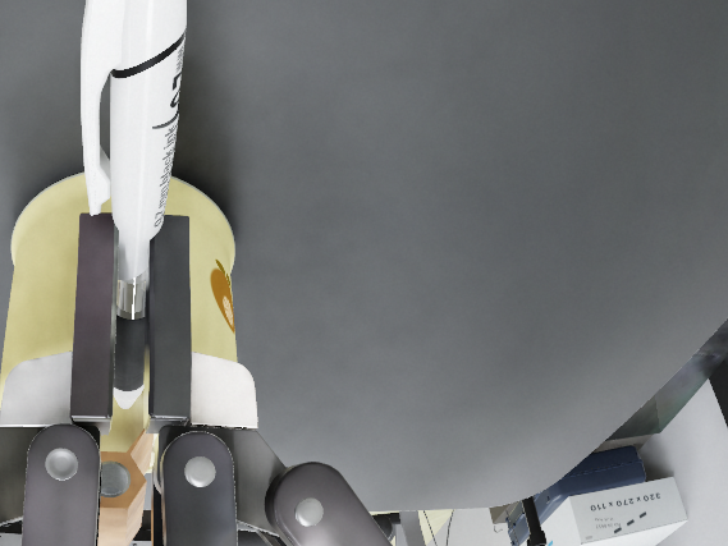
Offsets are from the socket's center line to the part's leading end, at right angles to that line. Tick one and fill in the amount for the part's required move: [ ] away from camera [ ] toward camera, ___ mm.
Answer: Toward camera, 10 mm
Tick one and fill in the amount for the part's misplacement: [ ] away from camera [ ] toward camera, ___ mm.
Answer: Away from camera, 10 mm
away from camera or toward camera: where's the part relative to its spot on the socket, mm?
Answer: away from camera, 10 mm
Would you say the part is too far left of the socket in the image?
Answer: No
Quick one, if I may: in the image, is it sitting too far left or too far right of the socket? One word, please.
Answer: right
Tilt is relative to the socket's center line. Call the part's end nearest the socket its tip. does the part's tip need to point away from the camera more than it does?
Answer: no
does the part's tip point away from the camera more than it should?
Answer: yes
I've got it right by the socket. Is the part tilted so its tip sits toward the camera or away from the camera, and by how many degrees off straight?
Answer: Tip away from the camera, 9°
